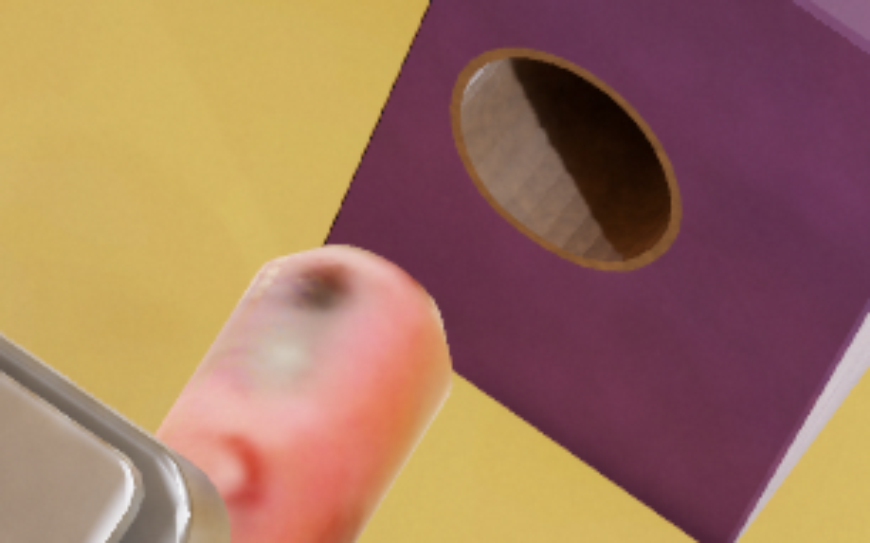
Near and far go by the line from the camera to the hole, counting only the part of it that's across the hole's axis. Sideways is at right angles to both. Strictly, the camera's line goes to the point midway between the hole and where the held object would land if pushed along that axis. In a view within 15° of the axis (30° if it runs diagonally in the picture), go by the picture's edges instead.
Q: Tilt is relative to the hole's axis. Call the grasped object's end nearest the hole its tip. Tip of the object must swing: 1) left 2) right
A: 2
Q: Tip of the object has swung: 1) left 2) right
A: 1
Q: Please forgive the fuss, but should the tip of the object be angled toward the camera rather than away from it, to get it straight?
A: No
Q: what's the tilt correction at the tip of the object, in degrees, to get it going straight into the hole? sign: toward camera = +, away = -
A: -7°
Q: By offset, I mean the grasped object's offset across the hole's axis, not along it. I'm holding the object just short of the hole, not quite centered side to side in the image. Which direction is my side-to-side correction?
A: Rightward.
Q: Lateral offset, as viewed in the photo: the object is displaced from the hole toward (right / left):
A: Left
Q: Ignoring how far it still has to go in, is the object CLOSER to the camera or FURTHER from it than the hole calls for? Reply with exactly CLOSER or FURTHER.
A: FURTHER
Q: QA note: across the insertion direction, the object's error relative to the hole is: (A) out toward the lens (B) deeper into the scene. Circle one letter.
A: B
